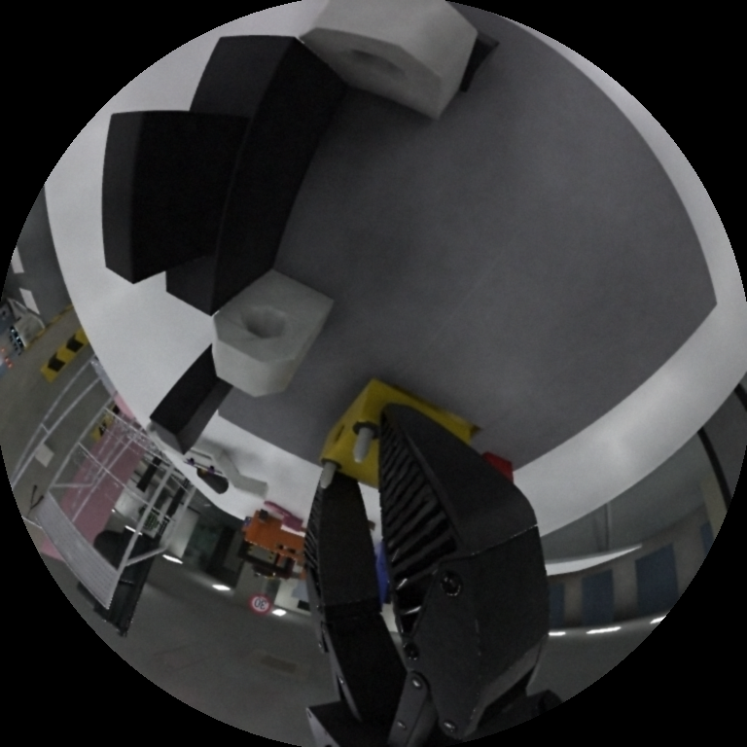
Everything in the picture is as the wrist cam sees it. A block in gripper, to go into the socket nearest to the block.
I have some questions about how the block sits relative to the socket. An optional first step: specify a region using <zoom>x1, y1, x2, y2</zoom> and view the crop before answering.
<zoom>240, 200, 580, 540</zoom>
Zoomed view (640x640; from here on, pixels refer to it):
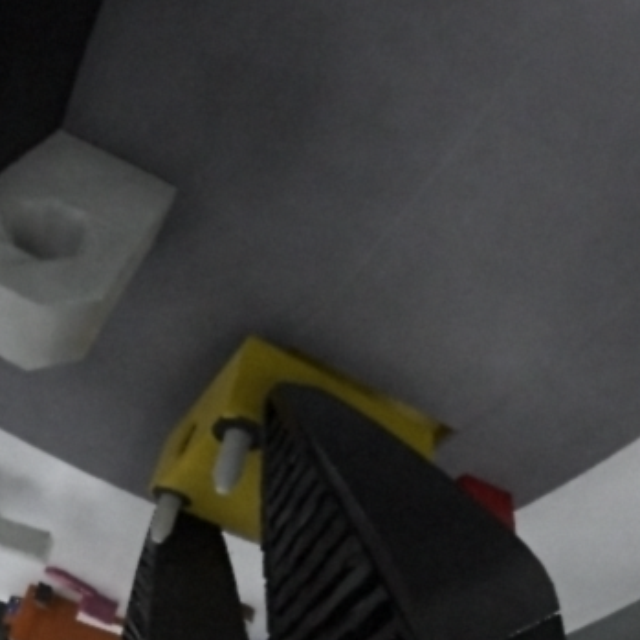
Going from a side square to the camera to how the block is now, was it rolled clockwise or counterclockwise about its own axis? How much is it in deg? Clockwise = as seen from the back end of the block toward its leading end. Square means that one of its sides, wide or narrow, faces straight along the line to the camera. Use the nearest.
Clockwise, 24.7 degrees
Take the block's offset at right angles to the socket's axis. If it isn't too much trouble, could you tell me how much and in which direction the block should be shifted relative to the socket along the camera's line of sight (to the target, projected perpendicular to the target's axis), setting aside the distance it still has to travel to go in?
9.6 mm away from the camera
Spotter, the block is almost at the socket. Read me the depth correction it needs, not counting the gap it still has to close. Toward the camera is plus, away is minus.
-9.6 mm
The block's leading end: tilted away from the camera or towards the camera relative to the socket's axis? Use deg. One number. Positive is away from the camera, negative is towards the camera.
-1.3
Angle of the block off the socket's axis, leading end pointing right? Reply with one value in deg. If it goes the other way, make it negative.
1.5
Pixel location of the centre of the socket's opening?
(323, 442)
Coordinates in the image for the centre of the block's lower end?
(291, 432)
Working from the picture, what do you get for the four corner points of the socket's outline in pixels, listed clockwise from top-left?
(290, 346), (458, 432), (345, 505), (203, 445)
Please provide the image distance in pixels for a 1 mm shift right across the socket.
3.9
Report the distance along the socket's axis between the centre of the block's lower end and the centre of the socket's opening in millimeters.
5.2 mm
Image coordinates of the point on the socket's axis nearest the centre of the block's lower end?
(321, 459)
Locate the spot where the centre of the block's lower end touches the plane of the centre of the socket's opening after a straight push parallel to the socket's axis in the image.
(294, 415)
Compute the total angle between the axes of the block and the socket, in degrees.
2.0 degrees
